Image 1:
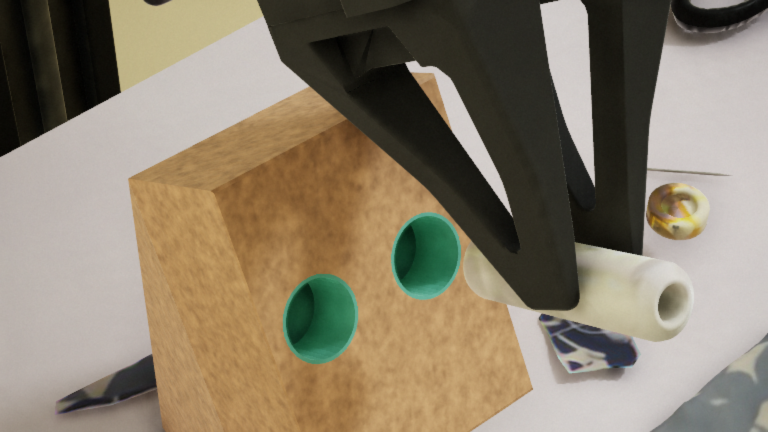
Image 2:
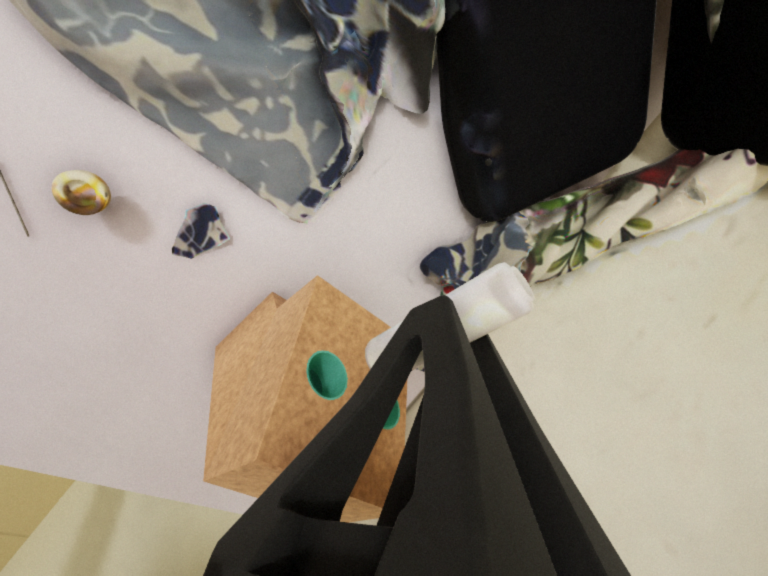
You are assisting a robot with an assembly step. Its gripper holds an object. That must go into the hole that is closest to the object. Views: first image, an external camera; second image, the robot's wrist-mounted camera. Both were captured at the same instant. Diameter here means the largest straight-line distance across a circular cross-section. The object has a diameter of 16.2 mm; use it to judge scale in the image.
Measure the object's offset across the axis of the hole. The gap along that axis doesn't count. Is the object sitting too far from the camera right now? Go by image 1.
No
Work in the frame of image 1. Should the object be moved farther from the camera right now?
Yes
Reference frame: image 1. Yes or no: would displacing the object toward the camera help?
No
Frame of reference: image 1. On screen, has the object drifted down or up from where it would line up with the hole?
Up
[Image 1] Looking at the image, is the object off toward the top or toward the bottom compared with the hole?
It's off toward the top of the image.
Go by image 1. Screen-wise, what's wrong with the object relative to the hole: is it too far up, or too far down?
It's too far up on the screen.
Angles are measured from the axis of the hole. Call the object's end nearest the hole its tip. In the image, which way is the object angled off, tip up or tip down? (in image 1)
Tip up
